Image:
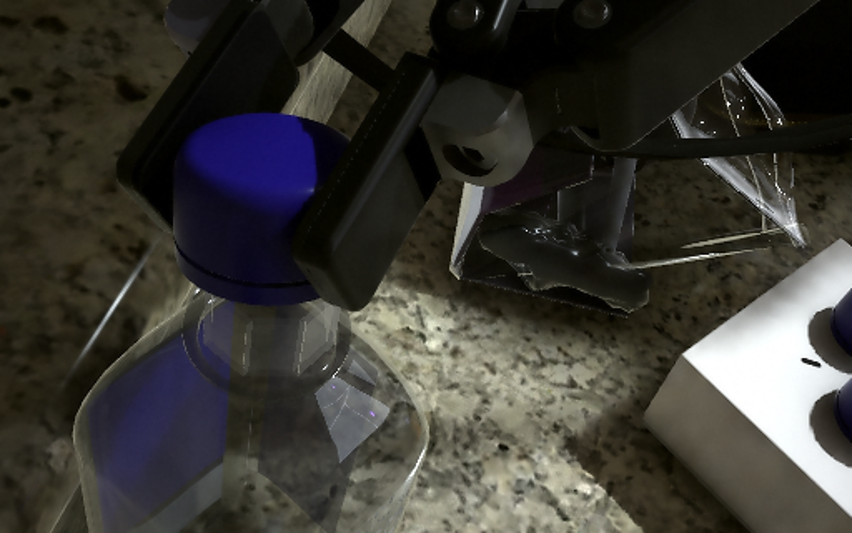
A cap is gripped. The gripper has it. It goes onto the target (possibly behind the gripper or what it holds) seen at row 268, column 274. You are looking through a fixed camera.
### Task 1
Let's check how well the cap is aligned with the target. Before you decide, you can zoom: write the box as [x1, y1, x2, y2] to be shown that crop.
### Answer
[70, 140, 390, 460]
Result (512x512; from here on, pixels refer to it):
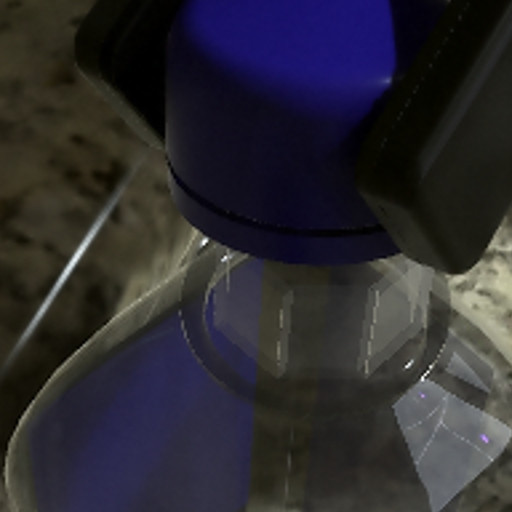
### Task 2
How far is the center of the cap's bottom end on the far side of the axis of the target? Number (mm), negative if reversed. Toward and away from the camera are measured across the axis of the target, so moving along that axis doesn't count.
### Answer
-3
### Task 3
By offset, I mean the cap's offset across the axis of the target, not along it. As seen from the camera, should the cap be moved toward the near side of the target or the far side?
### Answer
far
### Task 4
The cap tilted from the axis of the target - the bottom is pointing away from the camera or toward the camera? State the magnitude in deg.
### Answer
18.0 degrees toward
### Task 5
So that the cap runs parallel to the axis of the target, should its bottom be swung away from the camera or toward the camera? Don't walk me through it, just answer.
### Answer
Away
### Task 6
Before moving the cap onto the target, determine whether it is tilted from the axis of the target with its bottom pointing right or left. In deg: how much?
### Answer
3.4 degrees right
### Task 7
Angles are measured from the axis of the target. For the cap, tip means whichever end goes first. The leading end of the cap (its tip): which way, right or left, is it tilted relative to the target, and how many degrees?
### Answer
Right, 3.4°
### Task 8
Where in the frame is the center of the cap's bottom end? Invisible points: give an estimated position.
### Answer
(319, 180)
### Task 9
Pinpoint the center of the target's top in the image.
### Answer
(328, 206)
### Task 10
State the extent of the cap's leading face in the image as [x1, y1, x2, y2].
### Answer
[168, 106, 464, 266]
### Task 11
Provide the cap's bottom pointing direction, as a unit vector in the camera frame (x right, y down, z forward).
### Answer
[-0.11, 0.83, 0.54]
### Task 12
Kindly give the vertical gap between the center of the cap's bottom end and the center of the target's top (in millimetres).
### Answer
7
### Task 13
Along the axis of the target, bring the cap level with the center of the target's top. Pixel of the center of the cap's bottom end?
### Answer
(315, 222)
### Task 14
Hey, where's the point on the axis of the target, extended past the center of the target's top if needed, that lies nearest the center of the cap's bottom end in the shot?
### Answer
(333, 163)
